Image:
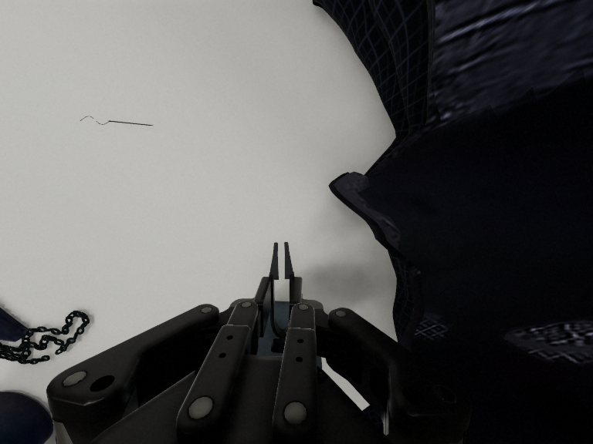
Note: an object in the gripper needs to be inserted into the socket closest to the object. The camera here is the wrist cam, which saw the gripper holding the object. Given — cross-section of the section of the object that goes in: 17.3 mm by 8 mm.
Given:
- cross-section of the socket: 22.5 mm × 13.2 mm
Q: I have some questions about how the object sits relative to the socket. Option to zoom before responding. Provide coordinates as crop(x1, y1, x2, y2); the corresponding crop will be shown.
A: crop(210, 260, 350, 400)
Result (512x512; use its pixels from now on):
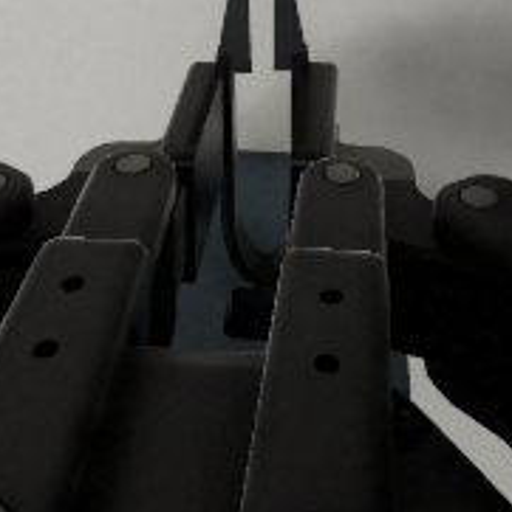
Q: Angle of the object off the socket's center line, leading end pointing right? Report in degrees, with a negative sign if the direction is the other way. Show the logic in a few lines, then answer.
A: Leading end at (265, 275)
50 mm back along its center line: (262, 67)
If it were straight, that would be at (270, 58)
The difference has a component of 7.4 px left
At about 5.26 px/mm, that's 7.4 / 5.26 = 1.4 mm
Its back end leans asin(1.4 / 50) = 2° that way, so its leading end points right
=> 2
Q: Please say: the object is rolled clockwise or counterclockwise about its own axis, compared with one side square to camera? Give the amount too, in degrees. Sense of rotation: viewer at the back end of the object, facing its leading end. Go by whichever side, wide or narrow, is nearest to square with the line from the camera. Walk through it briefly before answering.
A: Across its leading end, its midline runs from (248, 275) to (282, 276)
Square to the camera, that would run from (248, 276) to (282, 274)
So it's rolled about 5° clockwise
=> clockwise, 5°
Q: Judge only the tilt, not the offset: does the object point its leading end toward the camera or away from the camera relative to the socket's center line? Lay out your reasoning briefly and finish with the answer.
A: If it were straight, the object would be seen about 49° from end-on
It's seen about 45° from end-on
Its back end leans 49 - 45 = 4° toward the camera, so its leading end points away from the camera
=> away
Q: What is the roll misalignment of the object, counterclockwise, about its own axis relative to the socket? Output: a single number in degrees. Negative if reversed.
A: 1
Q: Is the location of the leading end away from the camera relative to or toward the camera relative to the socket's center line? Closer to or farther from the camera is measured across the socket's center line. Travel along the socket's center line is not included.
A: away
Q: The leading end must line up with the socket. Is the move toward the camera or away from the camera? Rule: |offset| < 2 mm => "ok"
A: toward
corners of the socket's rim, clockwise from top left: (230, 286), (338, 292), (337, 344), (220, 337)
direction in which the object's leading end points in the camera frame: [-0.01, 0.95, 0.32]
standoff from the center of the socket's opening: 2.6 mm
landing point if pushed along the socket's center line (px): (265, 286)
